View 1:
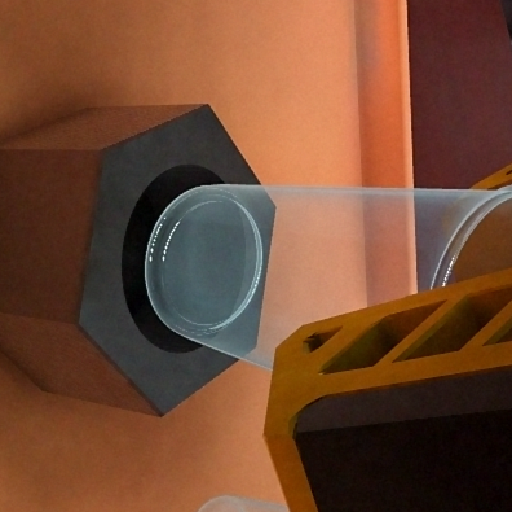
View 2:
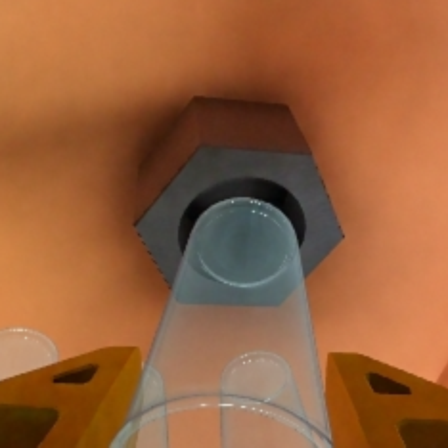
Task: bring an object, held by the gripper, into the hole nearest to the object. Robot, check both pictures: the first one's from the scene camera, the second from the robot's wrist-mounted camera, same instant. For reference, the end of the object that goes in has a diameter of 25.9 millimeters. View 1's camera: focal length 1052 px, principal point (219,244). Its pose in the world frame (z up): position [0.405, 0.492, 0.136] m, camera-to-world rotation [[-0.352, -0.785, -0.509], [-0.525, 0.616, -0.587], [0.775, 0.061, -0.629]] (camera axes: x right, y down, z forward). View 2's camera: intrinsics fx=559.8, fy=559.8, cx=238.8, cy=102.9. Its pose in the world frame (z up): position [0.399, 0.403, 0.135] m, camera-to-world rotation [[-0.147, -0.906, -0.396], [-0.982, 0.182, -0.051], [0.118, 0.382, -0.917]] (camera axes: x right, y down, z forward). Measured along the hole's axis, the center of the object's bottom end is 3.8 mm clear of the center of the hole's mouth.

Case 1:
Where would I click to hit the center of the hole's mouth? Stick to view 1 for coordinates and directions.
(187,258)
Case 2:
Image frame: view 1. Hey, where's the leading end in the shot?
(206,262)
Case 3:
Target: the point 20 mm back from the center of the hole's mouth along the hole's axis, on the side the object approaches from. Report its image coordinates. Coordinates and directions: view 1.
(294,268)
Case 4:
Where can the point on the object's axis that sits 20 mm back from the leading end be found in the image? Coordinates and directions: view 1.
(300,280)
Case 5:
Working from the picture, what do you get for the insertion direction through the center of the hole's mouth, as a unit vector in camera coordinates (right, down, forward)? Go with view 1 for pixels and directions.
[-0.77, -0.06, 0.63]
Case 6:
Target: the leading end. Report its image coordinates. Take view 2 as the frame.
(243,244)
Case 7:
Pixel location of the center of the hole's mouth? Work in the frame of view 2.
(242,233)
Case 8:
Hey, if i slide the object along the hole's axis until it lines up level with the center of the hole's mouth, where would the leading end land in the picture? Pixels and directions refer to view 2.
(241,233)
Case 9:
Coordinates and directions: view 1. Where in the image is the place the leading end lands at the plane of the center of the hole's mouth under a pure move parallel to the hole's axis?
(187,260)
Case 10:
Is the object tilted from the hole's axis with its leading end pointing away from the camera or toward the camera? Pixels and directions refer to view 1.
away
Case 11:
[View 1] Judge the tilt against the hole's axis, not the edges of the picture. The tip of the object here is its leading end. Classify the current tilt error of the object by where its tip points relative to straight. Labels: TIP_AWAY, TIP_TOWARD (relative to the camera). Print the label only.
TIP_AWAY
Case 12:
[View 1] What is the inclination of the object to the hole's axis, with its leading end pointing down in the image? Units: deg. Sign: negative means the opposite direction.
-4
